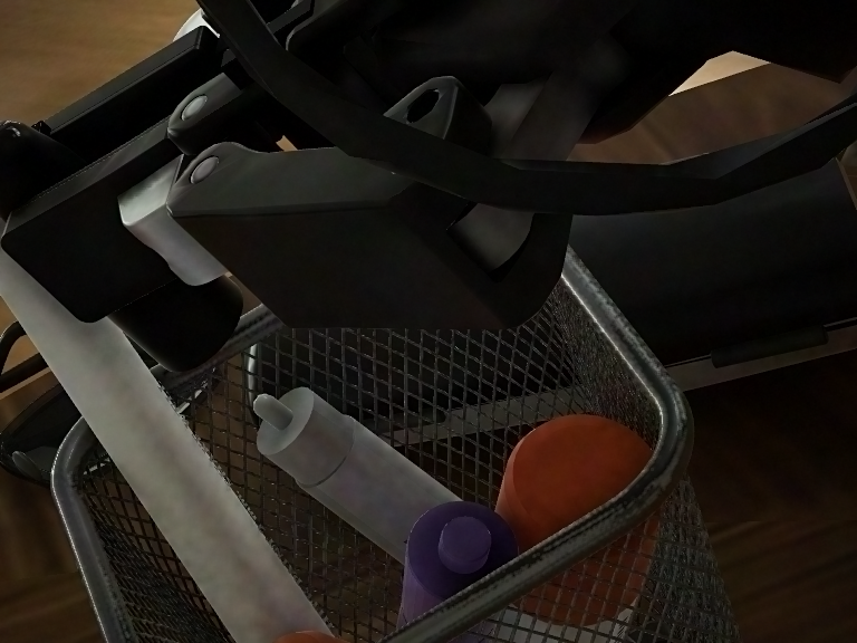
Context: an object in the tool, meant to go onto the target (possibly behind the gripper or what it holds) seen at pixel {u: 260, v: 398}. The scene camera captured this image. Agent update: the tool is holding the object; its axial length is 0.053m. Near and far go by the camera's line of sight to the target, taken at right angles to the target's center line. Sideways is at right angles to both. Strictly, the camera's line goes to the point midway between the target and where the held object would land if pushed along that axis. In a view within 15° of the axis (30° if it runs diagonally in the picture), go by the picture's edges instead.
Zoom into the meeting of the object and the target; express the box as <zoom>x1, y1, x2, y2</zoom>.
<zoom>80, 190, 390, 500</zoom>
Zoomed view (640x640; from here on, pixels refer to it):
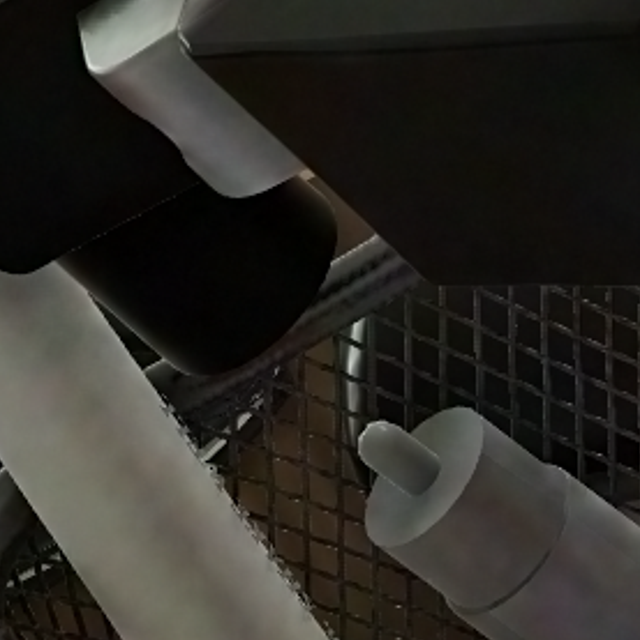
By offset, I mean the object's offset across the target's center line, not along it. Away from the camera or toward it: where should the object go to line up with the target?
Away from it
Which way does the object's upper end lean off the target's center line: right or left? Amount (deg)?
left, 14 degrees
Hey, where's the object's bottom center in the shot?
x=251, y=283
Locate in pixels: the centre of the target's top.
x=373, y=430
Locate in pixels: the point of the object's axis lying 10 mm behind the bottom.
x=171, y=214
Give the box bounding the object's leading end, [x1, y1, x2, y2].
[164, 190, 339, 378]
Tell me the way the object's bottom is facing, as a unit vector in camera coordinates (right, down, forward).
[0.60, 0.56, 0.58]
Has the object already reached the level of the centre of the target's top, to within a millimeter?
no
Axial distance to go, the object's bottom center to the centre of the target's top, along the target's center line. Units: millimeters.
23.5 mm
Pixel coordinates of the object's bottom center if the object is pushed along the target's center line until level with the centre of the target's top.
x=373, y=477
